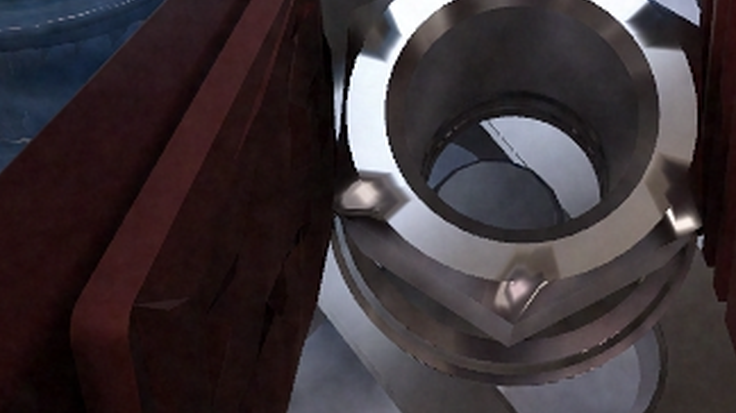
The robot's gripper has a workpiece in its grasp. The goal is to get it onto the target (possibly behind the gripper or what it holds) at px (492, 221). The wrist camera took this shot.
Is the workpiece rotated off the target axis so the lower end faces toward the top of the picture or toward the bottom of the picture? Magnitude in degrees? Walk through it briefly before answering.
Lower end at [513, 199]
20 mm back along its center line: [519, 131]
If it were straight, that would be at [516, 127]
The difference has a component of 4.0 px toward the bottom of the picture
At about 13.93 px/mm, that's 4.0 / 13.93 = 0.3 mm
Its top leans asin(0.3 / 20) = 1° that way, so its lower end points toward the top of the picture
Answer: up, 1°
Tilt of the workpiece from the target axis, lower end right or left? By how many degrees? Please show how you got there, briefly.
Lower end at [513, 199]
20 mm back along its center line: [519, 131]
If it were straight, that would be at [516, 127]
The difference has a component of 3.8 px right
At about 14.67 px/mm, that's 3.8 / 14.67 = 0.3 mm
Its top leans asin(0.3 / 20) = 1° that way, so its lower end points left
Answer: left, 1°
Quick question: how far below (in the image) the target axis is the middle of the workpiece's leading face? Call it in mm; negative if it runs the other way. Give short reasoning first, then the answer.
Lower end at [513, 199], target at [492, 221]
Gap along the axis ≈ 12.6 mm
Pushed straight on, it lands at [511, 230]
Its miss has a component of 9.0 px toward the bottom of the picture
Scale that way ≈ 9.84 px/mm
Offset = 9.0 / 9.84 = 0.9 mm
Answer: 0.9
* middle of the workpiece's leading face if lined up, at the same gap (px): [490, 189]
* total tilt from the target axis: 1°
